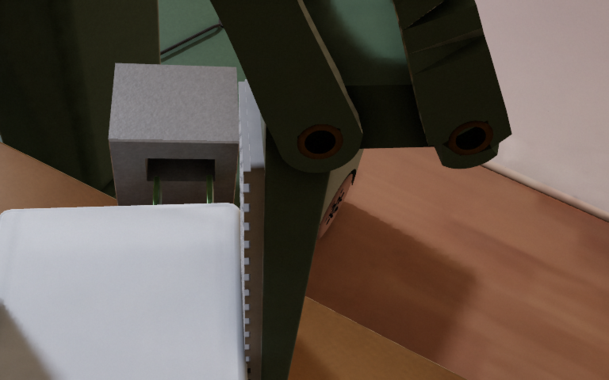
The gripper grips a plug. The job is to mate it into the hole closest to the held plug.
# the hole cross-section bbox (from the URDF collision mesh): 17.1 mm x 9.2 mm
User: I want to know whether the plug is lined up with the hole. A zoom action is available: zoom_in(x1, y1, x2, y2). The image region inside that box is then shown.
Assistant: zoom_in(0, 60, 310, 370)
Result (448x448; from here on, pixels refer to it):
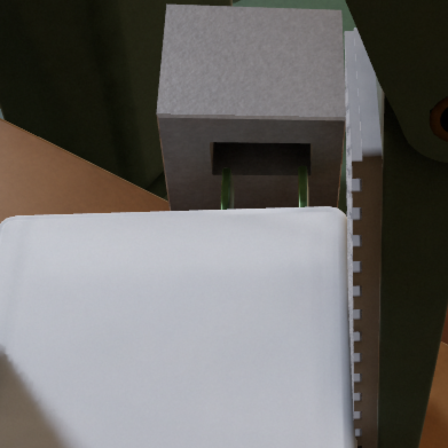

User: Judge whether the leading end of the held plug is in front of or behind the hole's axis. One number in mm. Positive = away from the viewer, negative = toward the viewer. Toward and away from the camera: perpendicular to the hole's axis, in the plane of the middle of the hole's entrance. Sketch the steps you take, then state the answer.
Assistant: Leading end at (266, 176), hole at (261, 159)
Gap along the axis ≈ 1.9 mm
Pushed straight in, it lands at (266, 168)
Its miss has a component of 8.7 px away from the viewer
Scale that way ≈ 3.5 px/mm
Offset = 8.7 / 3.5 = 2.5 mm
=> 2.5

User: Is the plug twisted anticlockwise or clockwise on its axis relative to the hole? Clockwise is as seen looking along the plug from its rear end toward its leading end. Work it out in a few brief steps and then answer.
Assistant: Across its leading end, its midline runs from (224, 178) to (307, 175)
Matched to the hole, that would run from (223, 176) to (307, 177)
So it's rolled about 4° anticlockwise
=> anticlockwise
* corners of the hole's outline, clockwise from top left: (209, 142), (312, 143), (311, 175), (211, 174)
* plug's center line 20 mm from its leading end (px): (264, 278)
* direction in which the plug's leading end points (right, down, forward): [-0.08, -0.82, 0.57]
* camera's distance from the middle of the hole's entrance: 17.8 cm
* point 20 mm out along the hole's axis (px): (260, 259)
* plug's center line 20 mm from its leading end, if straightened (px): (264, 277)
